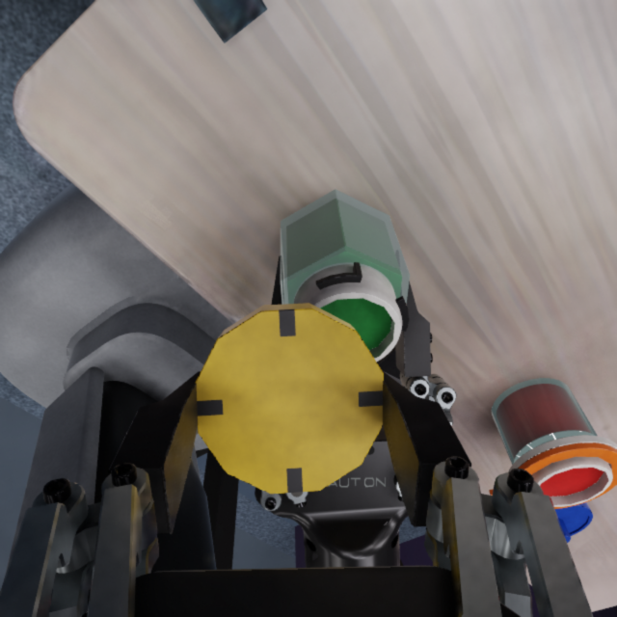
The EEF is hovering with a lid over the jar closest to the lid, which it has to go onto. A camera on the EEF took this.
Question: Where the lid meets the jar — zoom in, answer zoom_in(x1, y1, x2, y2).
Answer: zoom_in(140, 220, 490, 570)
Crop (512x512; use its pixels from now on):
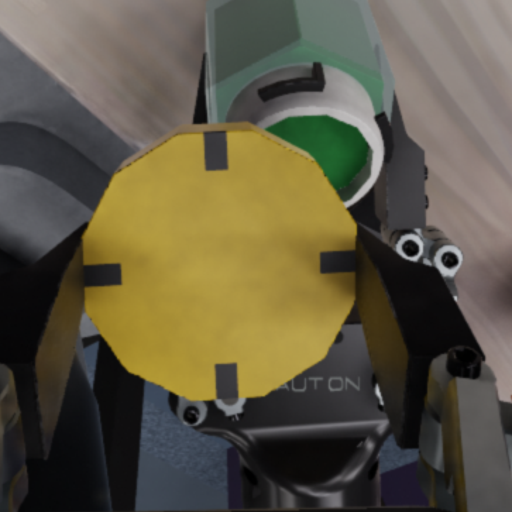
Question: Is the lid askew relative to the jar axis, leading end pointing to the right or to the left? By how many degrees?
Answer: left, 3 degrees
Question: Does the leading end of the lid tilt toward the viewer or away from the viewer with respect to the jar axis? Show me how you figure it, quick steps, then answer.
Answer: If it were straight, the lid would be seen about 49° from end-on
It's seen about 16° from end-on
Its tail end leans 49 - 16 = 33° toward the viewer, so its leading end points away from the viewer
Answer: away
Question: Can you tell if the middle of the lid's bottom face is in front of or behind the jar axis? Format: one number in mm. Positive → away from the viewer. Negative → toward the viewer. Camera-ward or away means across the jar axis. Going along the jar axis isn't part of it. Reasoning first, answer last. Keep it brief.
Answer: Leading end at (220, 246), jar at (306, 167)
Gap along the axis ≈ 33.0 mm
Pushed straight on, it lands at (218, 157)
Its miss has a component of 17.6 px toward the viewer
Scale that way ≈ 2.61 px/mm
Offset = 17.6 / 2.61 = 6.7 mm
Answer: -6.7
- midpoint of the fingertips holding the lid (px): (219, 225)
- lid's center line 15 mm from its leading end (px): (221, 264)
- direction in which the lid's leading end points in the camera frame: [-0.05, -0.11, 0.99]
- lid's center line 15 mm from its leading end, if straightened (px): (220, 295)
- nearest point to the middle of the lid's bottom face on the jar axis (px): (319, 255)
